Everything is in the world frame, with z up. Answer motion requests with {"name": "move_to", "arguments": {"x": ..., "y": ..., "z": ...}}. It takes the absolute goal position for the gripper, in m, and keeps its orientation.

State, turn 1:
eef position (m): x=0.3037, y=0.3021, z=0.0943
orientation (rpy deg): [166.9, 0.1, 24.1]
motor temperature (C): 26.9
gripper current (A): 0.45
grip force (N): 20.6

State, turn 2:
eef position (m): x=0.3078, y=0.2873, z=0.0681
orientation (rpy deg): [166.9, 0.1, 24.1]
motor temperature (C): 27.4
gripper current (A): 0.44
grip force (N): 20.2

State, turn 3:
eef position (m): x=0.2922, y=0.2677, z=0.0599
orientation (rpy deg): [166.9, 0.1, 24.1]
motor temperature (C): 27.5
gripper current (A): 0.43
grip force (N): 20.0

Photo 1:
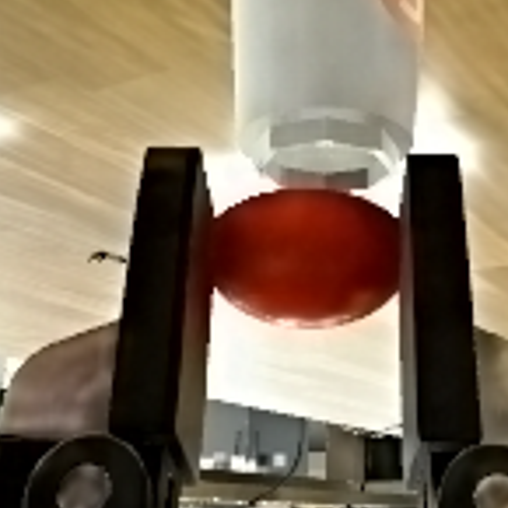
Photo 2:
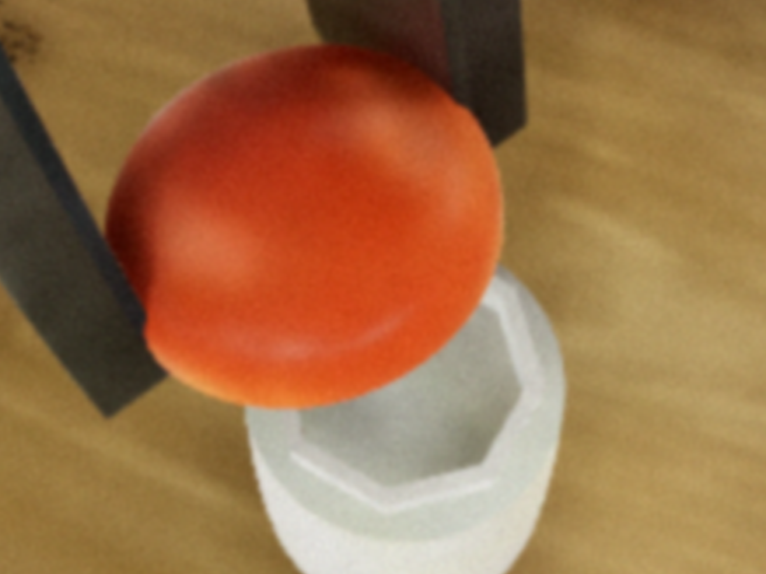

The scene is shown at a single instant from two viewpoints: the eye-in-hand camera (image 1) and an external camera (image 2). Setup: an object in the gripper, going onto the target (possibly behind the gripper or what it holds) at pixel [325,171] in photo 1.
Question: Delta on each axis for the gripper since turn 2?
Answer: x=-0.0156, y=-0.0196, z=-0.0082
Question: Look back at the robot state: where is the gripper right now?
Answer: x=0.2922, y=0.2677, z=0.0599
